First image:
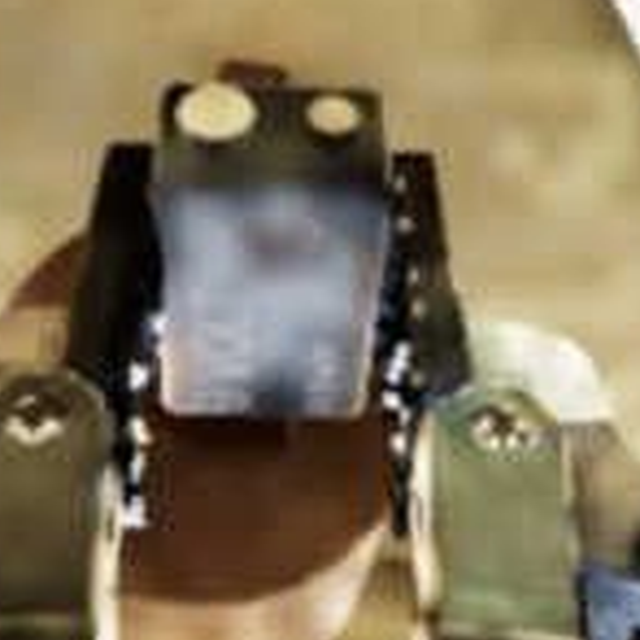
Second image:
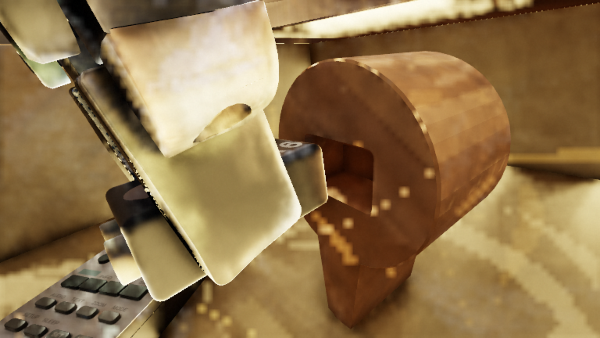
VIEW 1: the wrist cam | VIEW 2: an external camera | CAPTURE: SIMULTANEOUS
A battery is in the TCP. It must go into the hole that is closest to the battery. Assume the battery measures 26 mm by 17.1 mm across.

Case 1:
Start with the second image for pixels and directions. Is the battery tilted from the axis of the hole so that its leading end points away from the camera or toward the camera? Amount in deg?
Away, 3.4°
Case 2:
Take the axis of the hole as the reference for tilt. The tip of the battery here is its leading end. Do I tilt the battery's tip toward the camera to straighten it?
Yes.
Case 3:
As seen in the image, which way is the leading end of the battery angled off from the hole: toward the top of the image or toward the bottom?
top
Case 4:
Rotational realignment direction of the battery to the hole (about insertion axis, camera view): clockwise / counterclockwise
clockwise
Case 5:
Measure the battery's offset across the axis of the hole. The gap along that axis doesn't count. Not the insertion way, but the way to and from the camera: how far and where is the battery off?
5.9 mm too far from the camera
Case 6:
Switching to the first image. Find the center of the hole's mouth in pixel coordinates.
(204, 373)
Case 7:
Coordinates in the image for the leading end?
(263, 362)
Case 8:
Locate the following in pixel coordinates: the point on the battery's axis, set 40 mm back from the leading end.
(272, 161)
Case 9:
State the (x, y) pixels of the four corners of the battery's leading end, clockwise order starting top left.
(173, 306), (356, 312), (361, 423), (162, 417)
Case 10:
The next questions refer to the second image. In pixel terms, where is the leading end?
(295, 166)
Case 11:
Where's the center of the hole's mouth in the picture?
(334, 170)
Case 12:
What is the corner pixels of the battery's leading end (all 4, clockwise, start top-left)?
(265, 135), (323, 142), (331, 202), (275, 183)
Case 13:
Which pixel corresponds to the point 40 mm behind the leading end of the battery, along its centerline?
(152, 230)
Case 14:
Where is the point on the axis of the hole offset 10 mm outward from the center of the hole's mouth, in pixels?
(308, 181)
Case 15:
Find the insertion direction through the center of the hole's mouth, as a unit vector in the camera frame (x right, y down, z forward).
[0.79, -0.29, 0.54]
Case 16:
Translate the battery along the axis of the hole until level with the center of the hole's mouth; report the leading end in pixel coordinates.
(317, 158)
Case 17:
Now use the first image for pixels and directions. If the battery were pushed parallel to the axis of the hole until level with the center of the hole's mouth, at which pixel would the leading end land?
(257, 394)
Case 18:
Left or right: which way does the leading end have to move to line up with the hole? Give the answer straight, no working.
Left
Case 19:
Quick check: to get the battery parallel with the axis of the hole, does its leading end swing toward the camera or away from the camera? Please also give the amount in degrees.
Away, 1.9°
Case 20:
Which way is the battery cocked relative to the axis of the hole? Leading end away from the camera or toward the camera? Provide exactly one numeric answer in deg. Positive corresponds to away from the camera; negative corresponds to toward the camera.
-1.9
